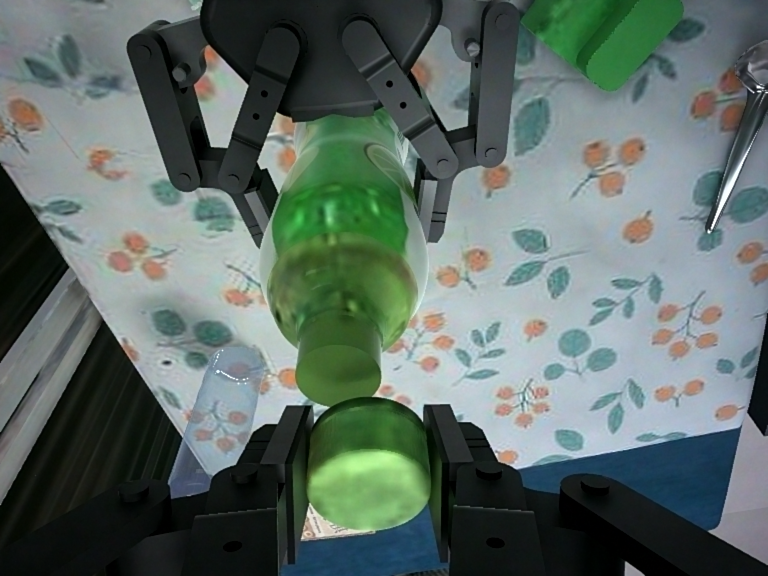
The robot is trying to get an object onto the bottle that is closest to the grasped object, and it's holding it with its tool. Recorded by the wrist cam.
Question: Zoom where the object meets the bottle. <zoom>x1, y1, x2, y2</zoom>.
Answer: <zoom>220, 280, 470, 530</zoom>
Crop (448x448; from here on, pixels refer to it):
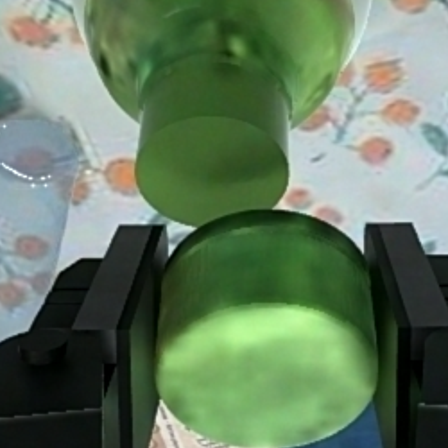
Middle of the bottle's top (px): (212, 175)
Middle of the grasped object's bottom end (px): (266, 286)
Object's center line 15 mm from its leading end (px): (267, 371)
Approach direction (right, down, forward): [-0.02, -0.58, 0.82]
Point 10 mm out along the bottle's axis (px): (209, 220)
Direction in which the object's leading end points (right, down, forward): [-0.02, -0.52, 0.85]
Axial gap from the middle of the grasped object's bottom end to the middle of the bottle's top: 22.8 mm
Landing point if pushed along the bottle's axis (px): (267, 175)

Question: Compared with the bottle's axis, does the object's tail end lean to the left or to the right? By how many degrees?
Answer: 0°

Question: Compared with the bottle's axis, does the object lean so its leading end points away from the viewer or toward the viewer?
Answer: Away

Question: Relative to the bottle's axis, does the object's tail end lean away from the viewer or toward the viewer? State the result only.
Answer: Toward

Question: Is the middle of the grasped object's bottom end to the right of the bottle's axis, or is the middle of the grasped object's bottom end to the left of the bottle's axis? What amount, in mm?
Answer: Right, 8.9 mm
